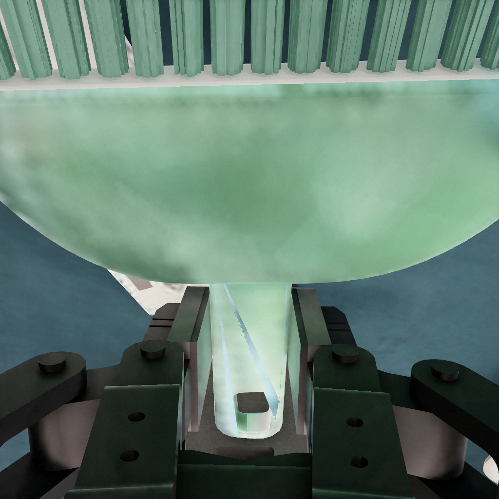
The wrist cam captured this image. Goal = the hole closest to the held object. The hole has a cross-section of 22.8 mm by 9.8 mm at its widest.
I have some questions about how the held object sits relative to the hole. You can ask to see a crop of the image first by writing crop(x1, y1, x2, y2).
crop(150, 199, 450, 499)
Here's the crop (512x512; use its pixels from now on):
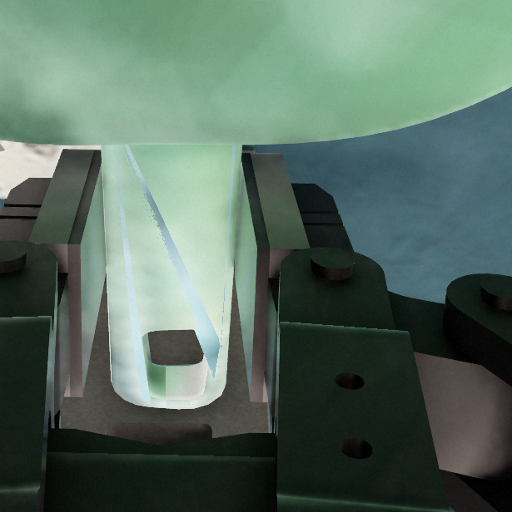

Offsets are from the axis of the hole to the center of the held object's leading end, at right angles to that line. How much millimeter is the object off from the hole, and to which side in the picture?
3.0 mm to the right

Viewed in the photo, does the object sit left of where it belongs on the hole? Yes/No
No

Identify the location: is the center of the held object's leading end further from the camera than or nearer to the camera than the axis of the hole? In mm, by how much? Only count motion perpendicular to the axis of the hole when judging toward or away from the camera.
Further, 1.4 mm

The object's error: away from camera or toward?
Away from the camera.

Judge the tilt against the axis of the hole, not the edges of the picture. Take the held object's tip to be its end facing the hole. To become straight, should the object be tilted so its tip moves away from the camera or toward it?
It should be tilted so its tip moves away from the camera.

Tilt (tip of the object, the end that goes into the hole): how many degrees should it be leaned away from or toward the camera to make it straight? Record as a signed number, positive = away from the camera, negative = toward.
3°

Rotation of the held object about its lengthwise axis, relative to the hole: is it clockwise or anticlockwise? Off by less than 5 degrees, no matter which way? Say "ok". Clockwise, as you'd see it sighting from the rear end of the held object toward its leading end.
ok

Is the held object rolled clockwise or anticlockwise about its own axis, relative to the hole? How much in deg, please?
Anticlockwise, 1 degree

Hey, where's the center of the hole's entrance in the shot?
(158, 444)

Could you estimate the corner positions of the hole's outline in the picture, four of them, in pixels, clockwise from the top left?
(105, 422), (212, 423), (212, 468), (102, 467)

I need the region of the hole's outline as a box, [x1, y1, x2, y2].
[102, 422, 212, 468]

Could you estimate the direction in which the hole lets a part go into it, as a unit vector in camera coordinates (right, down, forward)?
[0.02, 0.71, 0.70]

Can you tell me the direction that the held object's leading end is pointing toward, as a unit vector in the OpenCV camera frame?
[-0.01, 0.75, 0.66]

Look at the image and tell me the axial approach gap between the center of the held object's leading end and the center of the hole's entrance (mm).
19.9 mm

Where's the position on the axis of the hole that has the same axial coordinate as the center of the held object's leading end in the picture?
(155, 399)

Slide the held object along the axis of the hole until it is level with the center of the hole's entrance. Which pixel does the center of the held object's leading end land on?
(172, 437)

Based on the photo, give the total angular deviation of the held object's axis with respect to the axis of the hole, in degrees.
4 degrees
